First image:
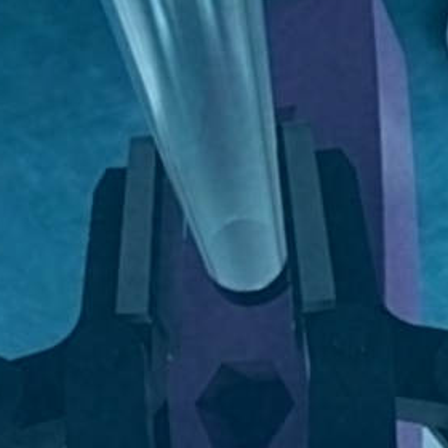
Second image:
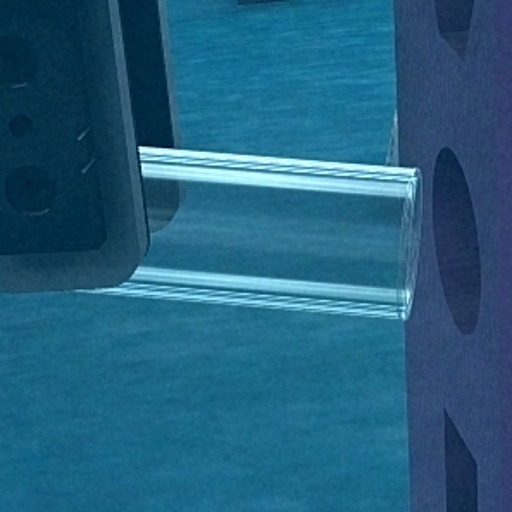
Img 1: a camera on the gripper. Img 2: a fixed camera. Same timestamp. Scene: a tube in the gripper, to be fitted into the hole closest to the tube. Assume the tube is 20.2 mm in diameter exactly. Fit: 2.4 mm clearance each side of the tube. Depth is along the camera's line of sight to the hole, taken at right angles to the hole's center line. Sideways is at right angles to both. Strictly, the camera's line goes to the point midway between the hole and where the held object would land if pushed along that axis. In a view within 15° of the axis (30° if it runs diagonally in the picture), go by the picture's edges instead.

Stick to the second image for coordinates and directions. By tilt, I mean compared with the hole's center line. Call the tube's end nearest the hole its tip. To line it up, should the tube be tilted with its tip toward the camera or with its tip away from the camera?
Tilt it 15.9° with its tip away from the camera.
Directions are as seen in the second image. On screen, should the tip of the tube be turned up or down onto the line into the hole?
up
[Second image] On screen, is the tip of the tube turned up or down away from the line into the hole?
down
